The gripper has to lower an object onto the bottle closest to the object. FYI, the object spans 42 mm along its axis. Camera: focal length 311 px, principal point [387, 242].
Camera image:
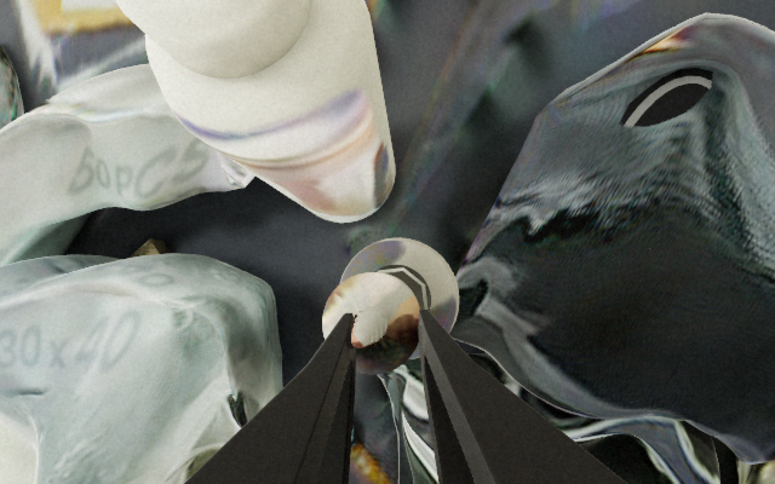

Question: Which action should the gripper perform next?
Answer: Shift the object 7.0 mm right and 5.5 mm toward the top of the picture. Then slide it straight on.
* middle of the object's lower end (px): [375, 317]
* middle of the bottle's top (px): [394, 301]
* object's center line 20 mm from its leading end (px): [368, 326]
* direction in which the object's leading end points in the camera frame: [0.07, 0.09, 0.99]
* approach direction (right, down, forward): [0.08, 0.12, 0.99]
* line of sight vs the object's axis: 10.7°
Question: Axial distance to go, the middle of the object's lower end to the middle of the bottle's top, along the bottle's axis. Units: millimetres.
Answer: Hard to tell from nearly end-on: probably 0 to 15 mm. A look from the side would help.
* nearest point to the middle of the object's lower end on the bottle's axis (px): [392, 303]
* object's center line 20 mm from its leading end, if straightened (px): [368, 324]
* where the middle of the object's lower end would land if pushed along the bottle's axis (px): [378, 314]
